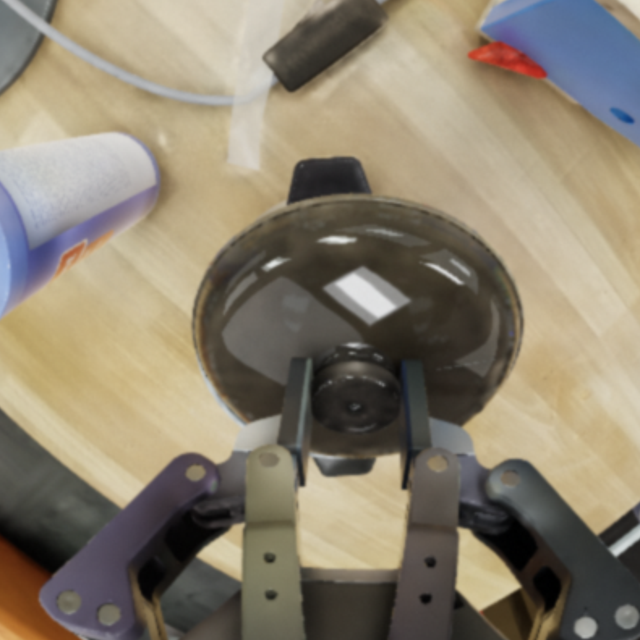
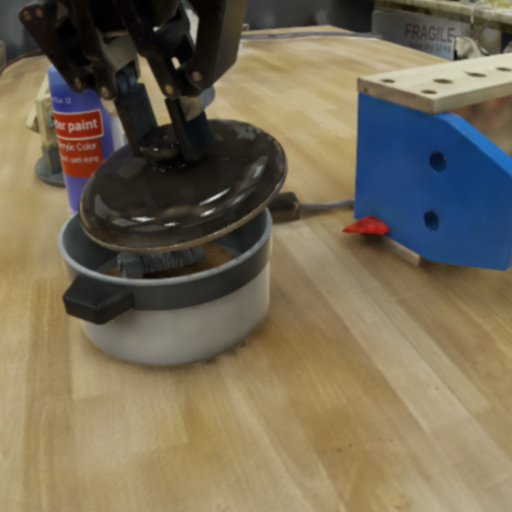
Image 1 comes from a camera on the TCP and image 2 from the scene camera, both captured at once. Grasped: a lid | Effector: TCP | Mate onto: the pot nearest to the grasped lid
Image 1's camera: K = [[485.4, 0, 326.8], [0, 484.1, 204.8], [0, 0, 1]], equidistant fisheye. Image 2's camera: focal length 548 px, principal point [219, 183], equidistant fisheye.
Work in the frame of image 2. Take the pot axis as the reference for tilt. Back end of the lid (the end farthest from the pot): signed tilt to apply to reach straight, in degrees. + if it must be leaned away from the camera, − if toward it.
7°

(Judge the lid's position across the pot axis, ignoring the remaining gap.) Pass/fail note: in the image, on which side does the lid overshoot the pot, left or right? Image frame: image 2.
Right

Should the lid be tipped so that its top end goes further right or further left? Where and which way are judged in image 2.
right

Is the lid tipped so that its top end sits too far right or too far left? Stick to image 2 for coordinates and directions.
left

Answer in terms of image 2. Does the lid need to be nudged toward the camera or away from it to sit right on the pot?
Toward it

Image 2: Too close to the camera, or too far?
Too far.

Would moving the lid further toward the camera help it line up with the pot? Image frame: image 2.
Yes
